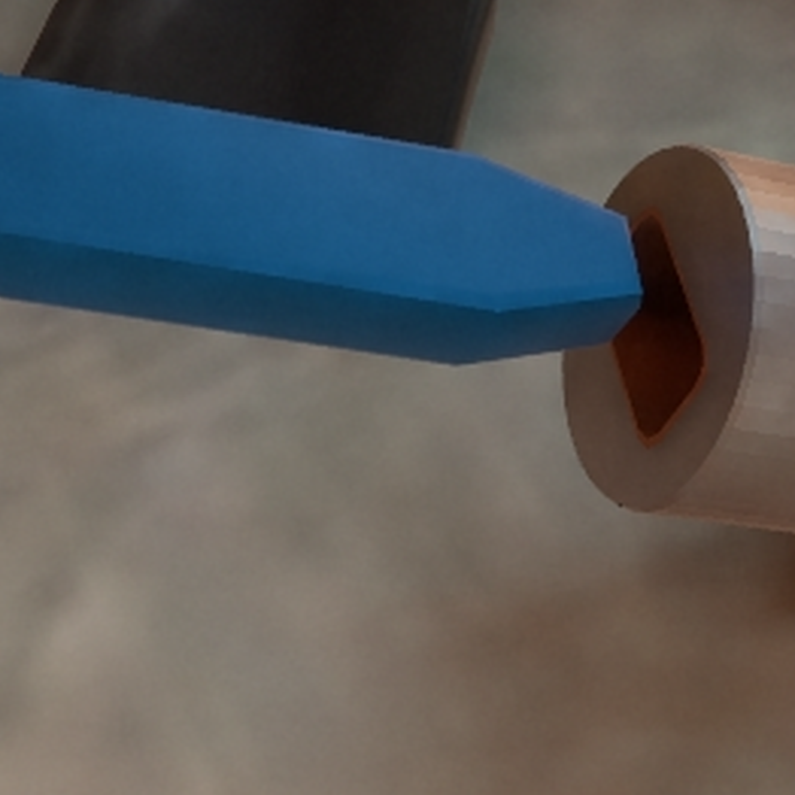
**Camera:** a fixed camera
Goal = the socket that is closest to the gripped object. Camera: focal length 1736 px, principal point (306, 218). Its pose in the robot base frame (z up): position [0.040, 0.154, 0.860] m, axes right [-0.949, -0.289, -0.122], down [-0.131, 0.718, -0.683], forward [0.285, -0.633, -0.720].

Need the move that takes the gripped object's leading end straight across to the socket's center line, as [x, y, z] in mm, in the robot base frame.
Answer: [1.2, 1.2, -3.0]
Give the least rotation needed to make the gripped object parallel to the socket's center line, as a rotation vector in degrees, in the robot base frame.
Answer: [1, -1, 0]
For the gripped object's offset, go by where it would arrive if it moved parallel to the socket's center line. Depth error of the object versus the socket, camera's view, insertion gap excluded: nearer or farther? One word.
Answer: nearer
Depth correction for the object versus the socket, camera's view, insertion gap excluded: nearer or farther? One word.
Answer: farther
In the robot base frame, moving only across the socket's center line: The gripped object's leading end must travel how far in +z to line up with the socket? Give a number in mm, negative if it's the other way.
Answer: -3.0
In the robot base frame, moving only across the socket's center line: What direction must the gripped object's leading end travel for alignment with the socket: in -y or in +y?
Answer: +y
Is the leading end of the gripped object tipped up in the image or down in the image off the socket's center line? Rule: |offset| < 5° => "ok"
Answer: ok
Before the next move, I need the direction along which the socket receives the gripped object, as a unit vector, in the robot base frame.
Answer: [-0.82, -0.35, -0.45]
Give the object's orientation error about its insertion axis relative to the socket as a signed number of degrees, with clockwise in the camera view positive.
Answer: 8.4°
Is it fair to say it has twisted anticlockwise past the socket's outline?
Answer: No
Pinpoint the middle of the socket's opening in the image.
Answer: (649, 324)
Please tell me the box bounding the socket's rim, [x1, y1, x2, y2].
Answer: [596, 203, 710, 451]
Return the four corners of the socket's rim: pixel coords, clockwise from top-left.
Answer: (653, 203), (710, 366), (645, 451), (596, 288)
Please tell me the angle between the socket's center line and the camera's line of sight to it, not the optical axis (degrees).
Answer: 60.4°
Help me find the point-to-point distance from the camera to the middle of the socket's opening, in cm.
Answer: 14.4 cm
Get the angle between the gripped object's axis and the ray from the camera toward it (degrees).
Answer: 62.4°
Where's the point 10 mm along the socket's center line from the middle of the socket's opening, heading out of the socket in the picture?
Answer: (539, 305)
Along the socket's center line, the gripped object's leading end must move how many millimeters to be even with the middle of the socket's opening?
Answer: 4.6 mm
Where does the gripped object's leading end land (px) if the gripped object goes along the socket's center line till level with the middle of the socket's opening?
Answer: (667, 291)
